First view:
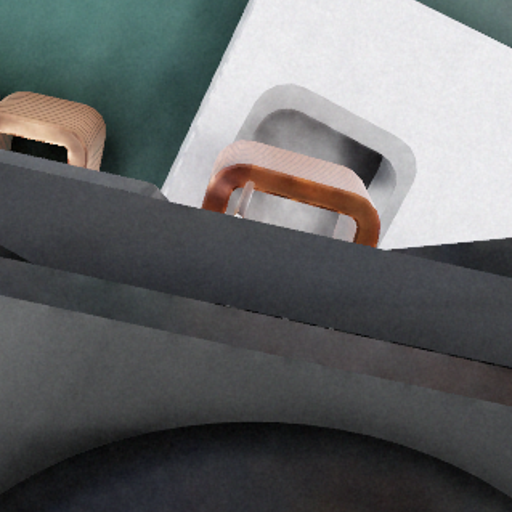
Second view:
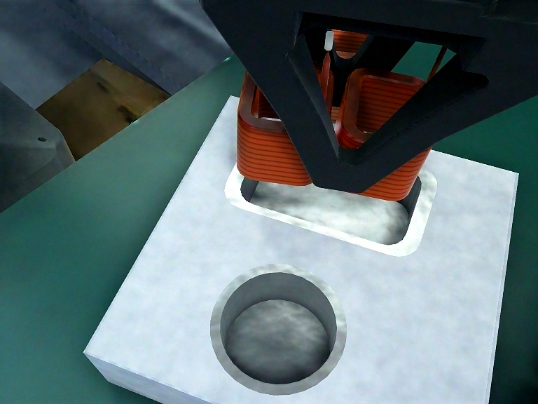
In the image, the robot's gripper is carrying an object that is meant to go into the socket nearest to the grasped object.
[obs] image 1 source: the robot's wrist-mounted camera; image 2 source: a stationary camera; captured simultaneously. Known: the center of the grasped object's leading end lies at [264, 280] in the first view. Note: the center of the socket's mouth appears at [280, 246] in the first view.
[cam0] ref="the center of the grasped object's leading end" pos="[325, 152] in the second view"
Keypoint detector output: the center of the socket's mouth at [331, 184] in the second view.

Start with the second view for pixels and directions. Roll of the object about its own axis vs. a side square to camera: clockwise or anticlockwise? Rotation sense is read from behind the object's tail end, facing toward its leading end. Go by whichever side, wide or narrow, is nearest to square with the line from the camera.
Anticlockwise
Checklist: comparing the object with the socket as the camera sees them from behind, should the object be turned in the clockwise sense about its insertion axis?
Yes
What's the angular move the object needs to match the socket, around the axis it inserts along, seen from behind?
13 degrees clockwise
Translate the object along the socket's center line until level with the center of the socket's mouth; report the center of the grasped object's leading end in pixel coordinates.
[322, 176]
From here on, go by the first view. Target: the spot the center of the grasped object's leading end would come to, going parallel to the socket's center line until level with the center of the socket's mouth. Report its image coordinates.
[264, 256]
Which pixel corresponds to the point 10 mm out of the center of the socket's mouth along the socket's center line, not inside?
[281, 265]
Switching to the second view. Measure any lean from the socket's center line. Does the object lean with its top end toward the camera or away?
away
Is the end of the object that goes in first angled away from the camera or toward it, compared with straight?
toward
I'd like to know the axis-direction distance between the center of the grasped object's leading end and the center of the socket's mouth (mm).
12
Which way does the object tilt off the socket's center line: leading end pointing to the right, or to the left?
Left
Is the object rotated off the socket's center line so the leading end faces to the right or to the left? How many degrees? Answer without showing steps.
4 degrees left
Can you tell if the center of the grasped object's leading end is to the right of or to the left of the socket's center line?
Left
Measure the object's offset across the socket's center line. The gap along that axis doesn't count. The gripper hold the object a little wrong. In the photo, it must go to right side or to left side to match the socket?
Right side
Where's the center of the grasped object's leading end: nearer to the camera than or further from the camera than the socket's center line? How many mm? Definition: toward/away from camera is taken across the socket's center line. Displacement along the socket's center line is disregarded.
3 mm further
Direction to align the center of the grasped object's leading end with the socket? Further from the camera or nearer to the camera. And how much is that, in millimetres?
3 mm nearer
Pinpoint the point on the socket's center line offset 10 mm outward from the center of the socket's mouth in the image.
[334, 165]
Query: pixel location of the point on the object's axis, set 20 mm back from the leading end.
[337, 106]
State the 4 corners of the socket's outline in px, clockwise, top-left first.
[268, 127], [424, 171], [404, 251], [233, 198]
